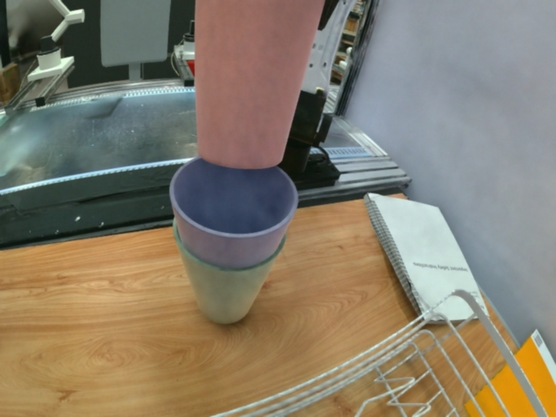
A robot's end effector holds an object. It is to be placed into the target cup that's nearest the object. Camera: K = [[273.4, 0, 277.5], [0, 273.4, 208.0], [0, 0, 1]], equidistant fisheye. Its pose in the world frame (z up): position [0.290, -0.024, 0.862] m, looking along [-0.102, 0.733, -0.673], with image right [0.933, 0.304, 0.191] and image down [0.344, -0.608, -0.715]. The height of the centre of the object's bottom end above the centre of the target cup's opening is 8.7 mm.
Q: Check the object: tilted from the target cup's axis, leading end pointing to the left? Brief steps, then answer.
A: Leading end at (240, 156)
50 mm back along its center line: (247, 87)
If it were straight, that would be at (249, 91)
The difference has a component of 2.5 px to the left
At about 1.52 px/mm, that's 2.5 / 1.52 = 1.6 mm
Its tail end leans asin(1.6 / 50) = 2° that way, so its leading end points to the right
So: No

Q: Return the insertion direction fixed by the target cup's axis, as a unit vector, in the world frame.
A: [0.00, 0.00, -1.00]

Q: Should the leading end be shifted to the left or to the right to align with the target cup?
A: Left

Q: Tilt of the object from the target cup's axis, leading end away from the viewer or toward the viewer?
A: Toward

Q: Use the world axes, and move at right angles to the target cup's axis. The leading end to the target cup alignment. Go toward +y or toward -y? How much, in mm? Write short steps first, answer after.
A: Move to the right ≈ -1.2 mm, along [0.94, 0.35, 0.00]
Move away from the viewer ≈ -25.1 mm, along [-0.35, 0.94, 0.00]
y: -1.2 × 0.35 + -25.1 × 0.94 = -24.0 mm
So: -y, 24.0 mm

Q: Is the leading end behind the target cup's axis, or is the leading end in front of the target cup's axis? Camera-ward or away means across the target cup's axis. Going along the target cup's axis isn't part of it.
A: Behind

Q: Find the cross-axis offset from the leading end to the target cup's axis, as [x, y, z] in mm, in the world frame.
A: [7.7, -24.0, 0.0]

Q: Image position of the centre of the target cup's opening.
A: (234, 187)

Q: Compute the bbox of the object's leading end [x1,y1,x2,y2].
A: [198, 145, 281, 170]

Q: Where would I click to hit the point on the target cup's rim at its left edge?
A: (174, 180)

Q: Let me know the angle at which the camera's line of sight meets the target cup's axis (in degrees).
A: 50 degrees

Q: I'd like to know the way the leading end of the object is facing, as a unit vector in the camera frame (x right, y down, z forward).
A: [-0.14, 0.89, 0.44]

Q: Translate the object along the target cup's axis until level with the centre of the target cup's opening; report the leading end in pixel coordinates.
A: (238, 165)

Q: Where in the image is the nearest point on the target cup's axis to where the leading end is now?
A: (235, 176)

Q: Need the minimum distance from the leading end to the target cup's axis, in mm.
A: 25.2 mm
